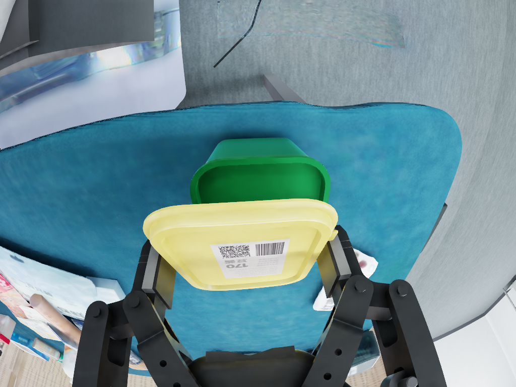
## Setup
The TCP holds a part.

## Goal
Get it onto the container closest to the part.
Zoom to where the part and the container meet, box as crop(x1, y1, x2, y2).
crop(40, 50, 360, 370)
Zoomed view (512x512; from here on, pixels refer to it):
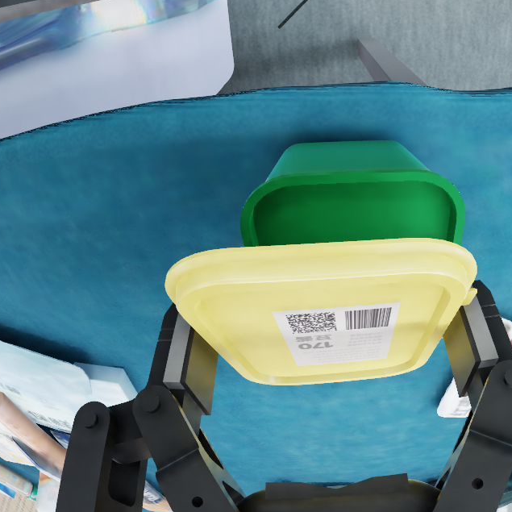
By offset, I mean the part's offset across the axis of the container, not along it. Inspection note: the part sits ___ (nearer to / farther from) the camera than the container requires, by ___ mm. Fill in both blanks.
Nearer to, 7 mm
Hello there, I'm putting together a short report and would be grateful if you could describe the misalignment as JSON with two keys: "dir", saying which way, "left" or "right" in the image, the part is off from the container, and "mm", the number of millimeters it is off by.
{"dir": "left", "mm": 10}
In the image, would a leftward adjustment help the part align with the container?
No
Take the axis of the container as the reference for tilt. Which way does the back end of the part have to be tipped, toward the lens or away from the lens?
Toward the lens
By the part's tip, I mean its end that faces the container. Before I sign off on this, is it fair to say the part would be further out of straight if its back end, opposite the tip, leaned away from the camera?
Yes
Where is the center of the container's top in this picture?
(357, 289)
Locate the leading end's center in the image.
(329, 330)
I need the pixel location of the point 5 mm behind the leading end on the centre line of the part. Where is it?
(330, 345)
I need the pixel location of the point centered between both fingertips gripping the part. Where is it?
(325, 288)
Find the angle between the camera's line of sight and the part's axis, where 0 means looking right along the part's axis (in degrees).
69°
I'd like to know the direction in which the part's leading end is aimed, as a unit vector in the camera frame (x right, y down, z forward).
[-0.08, -0.81, 0.58]
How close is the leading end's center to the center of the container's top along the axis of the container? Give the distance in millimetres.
24 mm
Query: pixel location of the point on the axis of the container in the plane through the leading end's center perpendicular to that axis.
(364, 340)
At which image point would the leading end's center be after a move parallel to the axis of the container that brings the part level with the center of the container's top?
(327, 278)
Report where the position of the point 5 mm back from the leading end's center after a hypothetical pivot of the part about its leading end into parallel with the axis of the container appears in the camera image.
(330, 342)
